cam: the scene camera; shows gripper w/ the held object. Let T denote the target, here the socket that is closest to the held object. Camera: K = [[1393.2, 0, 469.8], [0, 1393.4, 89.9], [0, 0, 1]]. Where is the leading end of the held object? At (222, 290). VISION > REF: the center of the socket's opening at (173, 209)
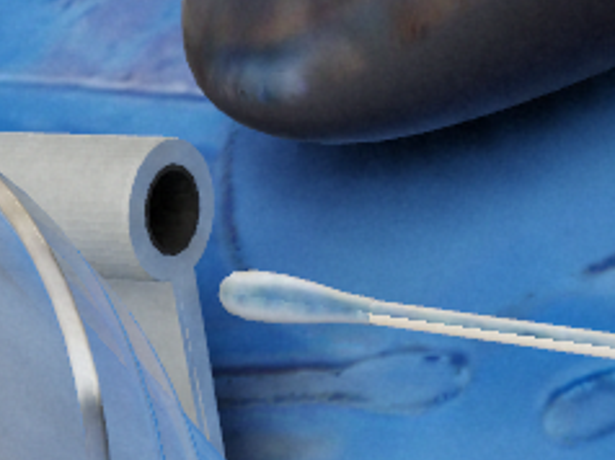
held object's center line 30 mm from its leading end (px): (535, 334)
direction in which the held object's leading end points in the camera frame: [-0.95, -0.08, 0.30]
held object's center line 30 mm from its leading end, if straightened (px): (523, 315)
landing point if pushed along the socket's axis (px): (199, 288)
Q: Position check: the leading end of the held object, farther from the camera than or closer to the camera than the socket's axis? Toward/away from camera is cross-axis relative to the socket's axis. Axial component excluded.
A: farther
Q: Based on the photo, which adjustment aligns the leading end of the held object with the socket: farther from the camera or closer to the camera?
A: closer
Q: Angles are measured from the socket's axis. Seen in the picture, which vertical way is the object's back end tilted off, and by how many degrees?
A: Down, 3°
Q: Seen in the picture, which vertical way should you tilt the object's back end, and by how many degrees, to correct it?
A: Up, 3°
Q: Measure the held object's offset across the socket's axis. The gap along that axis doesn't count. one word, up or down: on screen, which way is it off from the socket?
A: down
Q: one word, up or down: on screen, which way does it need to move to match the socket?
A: up
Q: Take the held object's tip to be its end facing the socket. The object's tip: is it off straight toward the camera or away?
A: Toward, by 7°.
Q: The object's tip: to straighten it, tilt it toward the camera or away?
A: Away, by 7°.
